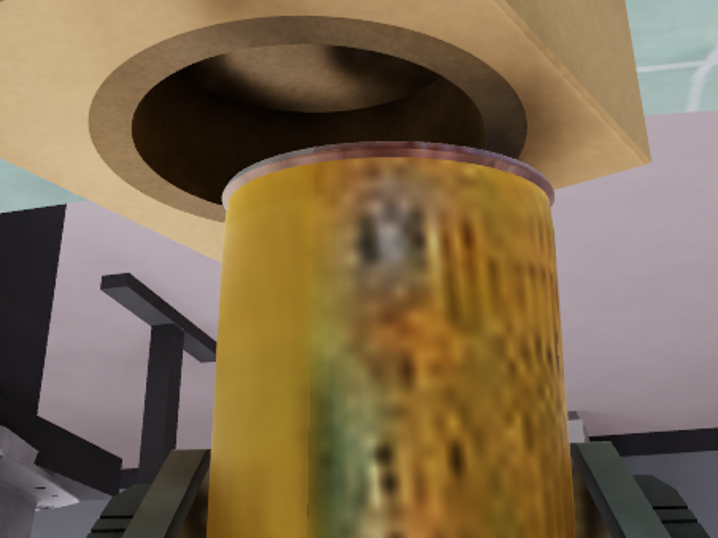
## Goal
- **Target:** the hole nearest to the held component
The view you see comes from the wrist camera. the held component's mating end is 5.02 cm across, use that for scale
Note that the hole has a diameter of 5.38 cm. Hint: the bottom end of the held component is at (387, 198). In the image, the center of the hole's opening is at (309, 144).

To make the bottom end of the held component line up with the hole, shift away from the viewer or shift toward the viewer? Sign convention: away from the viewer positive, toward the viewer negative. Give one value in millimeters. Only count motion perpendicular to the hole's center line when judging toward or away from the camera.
-3.1
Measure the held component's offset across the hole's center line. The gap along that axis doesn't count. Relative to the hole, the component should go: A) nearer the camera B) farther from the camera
A
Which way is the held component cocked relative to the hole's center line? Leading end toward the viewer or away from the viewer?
toward
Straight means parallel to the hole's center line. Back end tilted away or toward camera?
away
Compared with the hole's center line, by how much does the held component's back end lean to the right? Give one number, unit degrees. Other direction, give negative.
-0.6
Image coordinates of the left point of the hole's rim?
(134, 144)
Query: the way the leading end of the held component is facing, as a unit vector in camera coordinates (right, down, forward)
[0.00, -0.94, 0.34]
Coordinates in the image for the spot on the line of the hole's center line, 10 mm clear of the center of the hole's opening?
(308, 202)
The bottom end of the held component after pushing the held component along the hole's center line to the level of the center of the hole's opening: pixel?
(386, 153)
